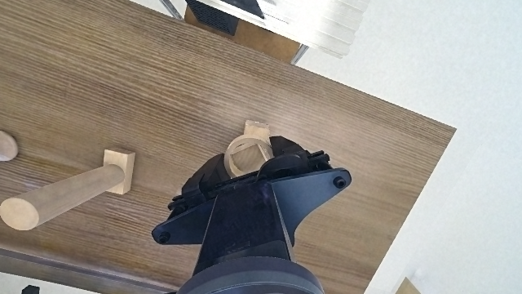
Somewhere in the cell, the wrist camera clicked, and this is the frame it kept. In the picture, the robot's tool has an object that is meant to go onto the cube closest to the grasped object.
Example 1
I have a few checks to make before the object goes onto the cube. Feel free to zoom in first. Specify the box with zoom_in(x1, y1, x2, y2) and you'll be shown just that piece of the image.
zoom_in(210, 100, 310, 200)
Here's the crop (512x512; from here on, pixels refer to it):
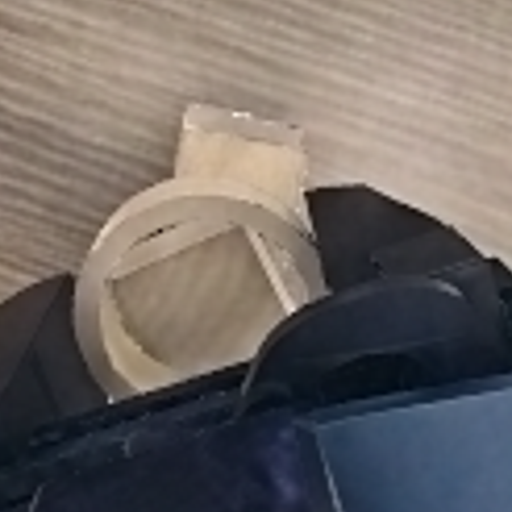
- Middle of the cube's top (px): (206, 317)
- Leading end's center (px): (206, 288)
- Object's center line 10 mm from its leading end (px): (206, 308)
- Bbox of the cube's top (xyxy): [103, 218, 307, 411]
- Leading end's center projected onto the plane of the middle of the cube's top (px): (208, 272)
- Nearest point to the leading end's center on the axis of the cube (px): (204, 336)

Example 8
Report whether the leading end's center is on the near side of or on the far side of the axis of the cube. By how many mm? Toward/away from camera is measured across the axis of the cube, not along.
Near side, 8.8 mm
